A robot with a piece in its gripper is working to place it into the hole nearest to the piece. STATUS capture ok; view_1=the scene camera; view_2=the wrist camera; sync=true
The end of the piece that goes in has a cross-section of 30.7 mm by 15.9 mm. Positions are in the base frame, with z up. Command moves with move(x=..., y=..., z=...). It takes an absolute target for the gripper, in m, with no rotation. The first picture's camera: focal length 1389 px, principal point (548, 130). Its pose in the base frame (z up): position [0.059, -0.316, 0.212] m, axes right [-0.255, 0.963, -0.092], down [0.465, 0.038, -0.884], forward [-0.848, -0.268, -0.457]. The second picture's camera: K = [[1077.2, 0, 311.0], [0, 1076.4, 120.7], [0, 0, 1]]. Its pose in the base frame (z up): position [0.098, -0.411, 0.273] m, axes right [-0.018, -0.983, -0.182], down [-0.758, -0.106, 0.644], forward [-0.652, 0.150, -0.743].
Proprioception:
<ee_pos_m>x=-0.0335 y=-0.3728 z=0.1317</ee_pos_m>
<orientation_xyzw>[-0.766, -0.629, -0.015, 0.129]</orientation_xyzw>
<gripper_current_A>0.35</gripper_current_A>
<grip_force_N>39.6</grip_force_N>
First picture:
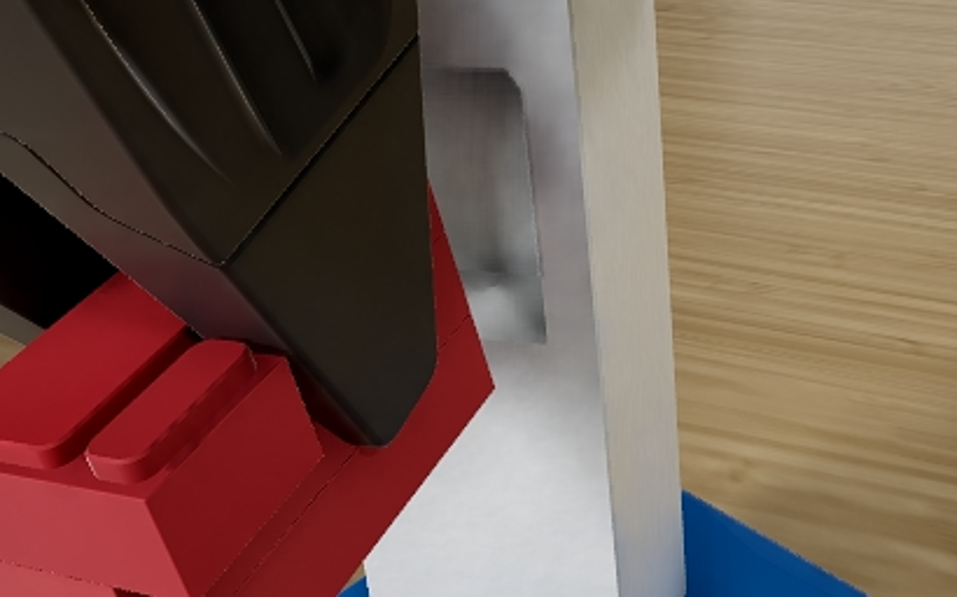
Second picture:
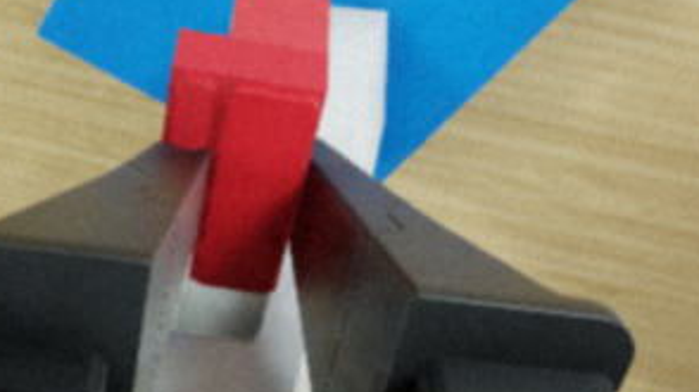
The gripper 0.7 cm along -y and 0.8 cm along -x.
move(x=-0.0415, y=-0.3798, z=0.1317)
